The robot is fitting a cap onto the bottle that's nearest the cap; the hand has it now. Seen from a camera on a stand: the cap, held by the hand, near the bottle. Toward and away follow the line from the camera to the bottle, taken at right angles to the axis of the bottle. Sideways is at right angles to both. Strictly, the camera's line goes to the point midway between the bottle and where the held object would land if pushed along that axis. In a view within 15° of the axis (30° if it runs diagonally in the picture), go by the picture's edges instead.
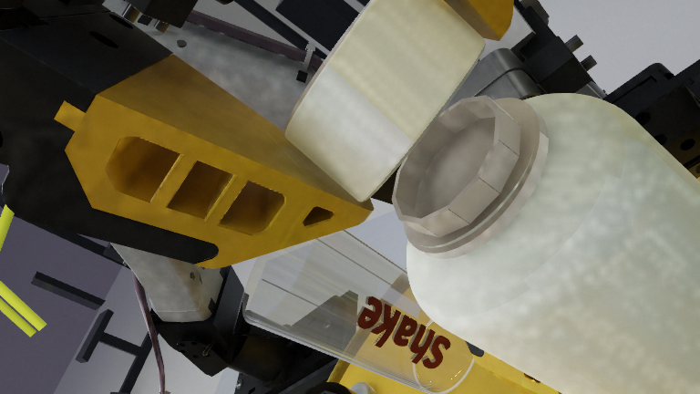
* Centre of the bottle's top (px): (441, 159)
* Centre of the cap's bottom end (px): (422, 126)
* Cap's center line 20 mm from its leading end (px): (351, 70)
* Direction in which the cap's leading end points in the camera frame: [0.79, 0.61, 0.05]
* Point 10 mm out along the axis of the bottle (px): (410, 136)
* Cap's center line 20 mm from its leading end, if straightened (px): (352, 74)
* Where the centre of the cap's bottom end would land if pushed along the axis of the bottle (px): (460, 154)

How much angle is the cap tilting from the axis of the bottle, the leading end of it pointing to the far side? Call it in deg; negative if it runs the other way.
-21

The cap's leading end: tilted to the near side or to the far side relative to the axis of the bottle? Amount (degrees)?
Near side, 21 deg

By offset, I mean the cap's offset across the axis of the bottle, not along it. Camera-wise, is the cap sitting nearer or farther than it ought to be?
nearer

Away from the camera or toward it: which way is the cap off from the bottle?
toward

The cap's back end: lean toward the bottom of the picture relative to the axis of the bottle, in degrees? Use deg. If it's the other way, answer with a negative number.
-2

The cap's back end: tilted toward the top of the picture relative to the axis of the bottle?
Yes
